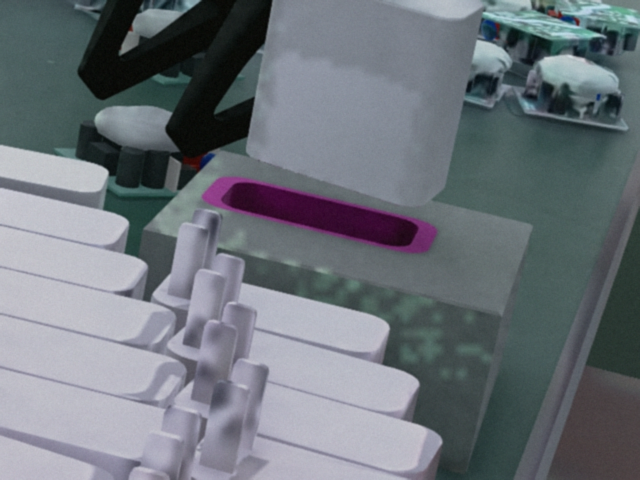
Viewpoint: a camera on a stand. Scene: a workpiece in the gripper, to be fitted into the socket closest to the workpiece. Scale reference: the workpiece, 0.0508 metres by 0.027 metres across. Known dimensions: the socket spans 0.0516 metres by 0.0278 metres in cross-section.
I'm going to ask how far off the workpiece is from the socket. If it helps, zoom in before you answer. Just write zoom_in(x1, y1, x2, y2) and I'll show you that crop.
zoom_in(170, 0, 530, 360)
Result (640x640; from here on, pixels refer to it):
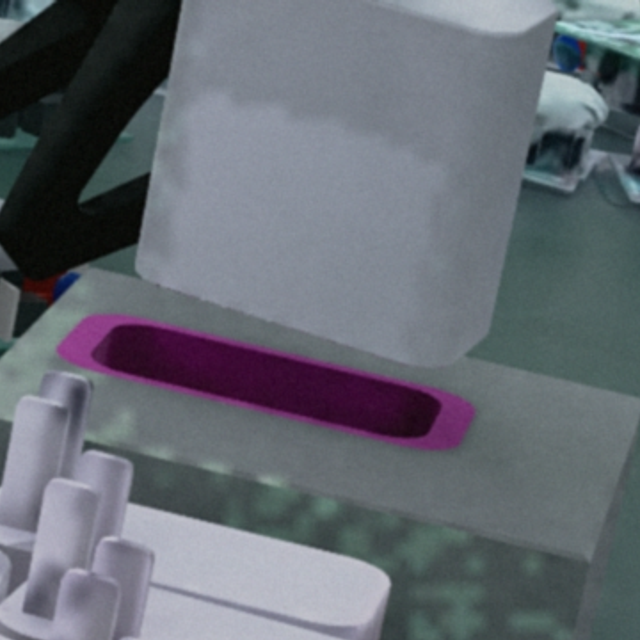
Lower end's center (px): [311, 300]
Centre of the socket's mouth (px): [267, 379]
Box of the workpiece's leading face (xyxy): [120, 229, 499, 377]
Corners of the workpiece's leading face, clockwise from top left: [120, 274], [192, 229], [499, 326], [438, 377]
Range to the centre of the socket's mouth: 60.0 cm
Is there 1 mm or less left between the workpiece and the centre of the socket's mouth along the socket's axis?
No
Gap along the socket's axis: 14 mm
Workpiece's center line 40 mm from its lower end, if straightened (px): [365, 39]
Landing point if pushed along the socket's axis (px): [293, 386]
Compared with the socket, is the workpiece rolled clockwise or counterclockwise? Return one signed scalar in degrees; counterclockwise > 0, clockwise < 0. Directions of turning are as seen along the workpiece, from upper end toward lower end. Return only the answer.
-11
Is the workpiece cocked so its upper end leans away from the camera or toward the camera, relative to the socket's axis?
Toward
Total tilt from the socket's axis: 5°
